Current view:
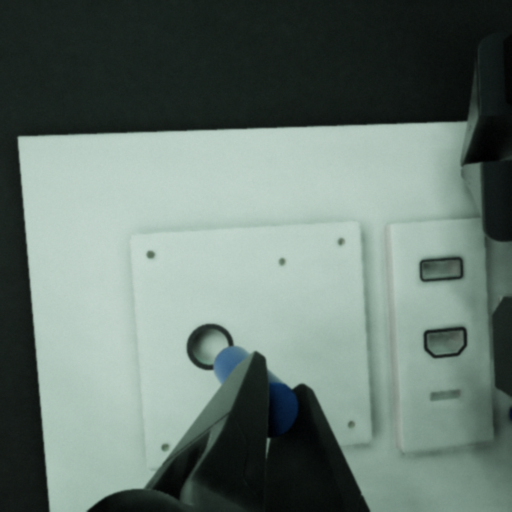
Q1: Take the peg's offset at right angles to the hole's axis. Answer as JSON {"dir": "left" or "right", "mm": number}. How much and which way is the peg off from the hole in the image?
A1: {"dir": "right", "mm": 8.5}
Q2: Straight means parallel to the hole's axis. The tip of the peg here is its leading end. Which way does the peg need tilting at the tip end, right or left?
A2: Right
